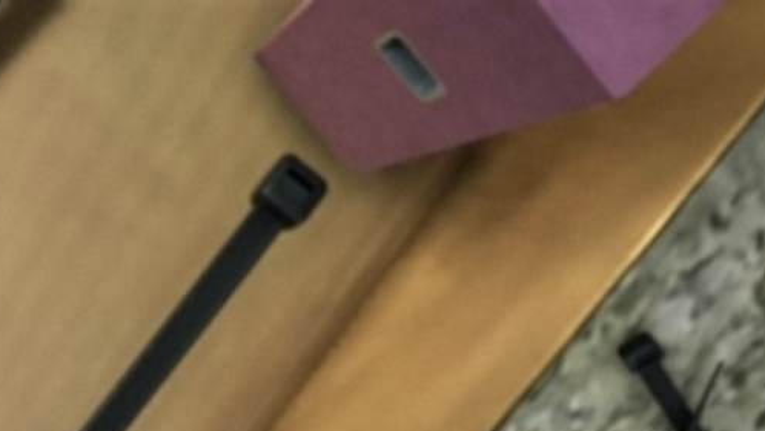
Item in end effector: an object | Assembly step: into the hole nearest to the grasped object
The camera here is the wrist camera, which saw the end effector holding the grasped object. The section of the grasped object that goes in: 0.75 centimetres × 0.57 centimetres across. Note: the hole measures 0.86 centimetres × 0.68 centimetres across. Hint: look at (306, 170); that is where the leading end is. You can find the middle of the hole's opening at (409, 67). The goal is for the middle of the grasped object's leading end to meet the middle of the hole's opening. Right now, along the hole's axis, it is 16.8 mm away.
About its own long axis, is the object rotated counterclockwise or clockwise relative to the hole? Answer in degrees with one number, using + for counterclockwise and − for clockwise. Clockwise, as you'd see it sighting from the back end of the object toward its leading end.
3.9

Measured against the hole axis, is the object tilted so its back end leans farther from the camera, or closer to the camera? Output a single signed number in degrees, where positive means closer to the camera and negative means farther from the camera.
4.1

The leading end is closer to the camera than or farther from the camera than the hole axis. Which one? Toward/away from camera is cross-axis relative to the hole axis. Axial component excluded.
closer

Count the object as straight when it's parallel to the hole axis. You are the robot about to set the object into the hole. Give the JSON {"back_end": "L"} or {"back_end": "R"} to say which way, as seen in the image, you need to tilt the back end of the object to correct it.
{"back_end": "L"}

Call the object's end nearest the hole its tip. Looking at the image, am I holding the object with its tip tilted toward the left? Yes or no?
Yes

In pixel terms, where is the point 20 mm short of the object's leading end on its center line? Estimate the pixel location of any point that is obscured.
(198, 296)

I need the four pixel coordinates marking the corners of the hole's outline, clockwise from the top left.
(377, 46), (397, 33), (443, 89), (421, 98)

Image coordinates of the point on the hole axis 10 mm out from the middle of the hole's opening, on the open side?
(346, 131)

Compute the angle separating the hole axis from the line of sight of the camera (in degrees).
69.2

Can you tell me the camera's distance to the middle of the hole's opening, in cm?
14.0 cm

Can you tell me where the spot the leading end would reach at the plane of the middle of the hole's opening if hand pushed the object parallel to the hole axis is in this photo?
(413, 63)

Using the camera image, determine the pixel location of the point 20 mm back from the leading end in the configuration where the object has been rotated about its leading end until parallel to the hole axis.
(188, 289)

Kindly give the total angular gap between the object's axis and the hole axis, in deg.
6.2
